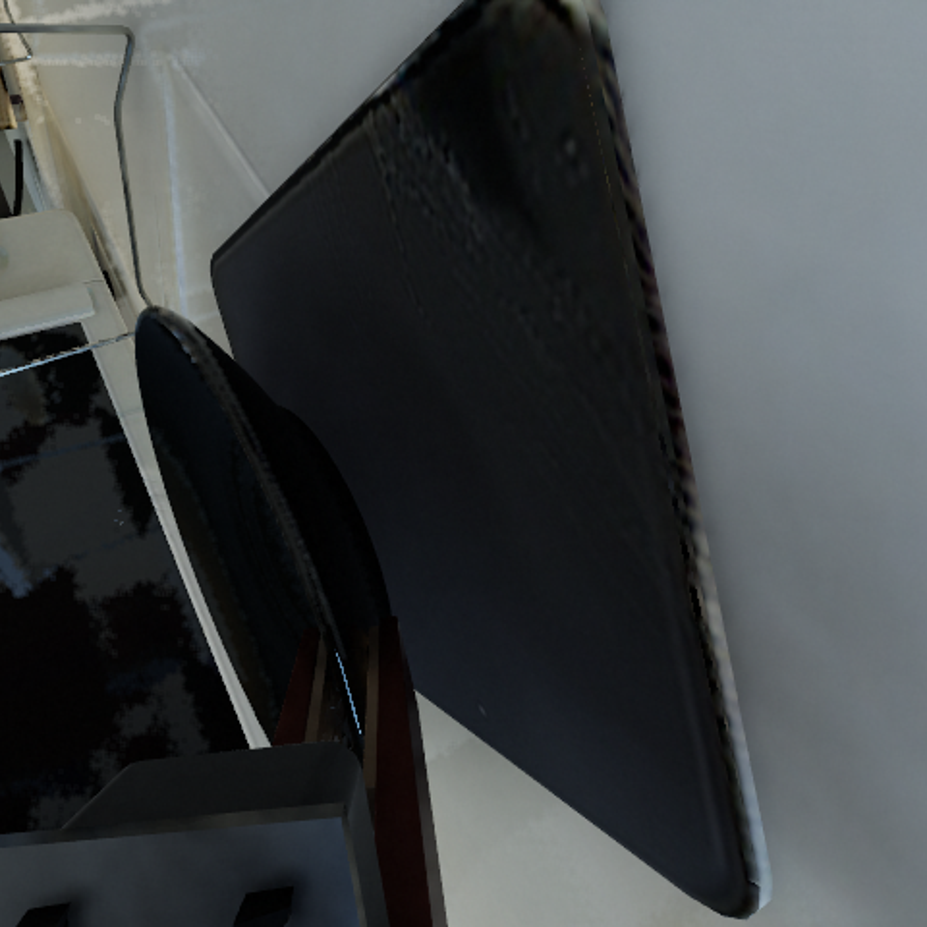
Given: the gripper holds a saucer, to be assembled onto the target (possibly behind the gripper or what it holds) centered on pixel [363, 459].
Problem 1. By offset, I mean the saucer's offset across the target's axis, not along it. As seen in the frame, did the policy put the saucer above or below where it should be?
Below

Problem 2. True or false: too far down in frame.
True

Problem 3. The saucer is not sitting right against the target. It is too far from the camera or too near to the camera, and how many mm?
Too far from the camera, by 27 mm.

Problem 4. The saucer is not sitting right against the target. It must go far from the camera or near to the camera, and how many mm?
Near to the camera, by 27 mm.
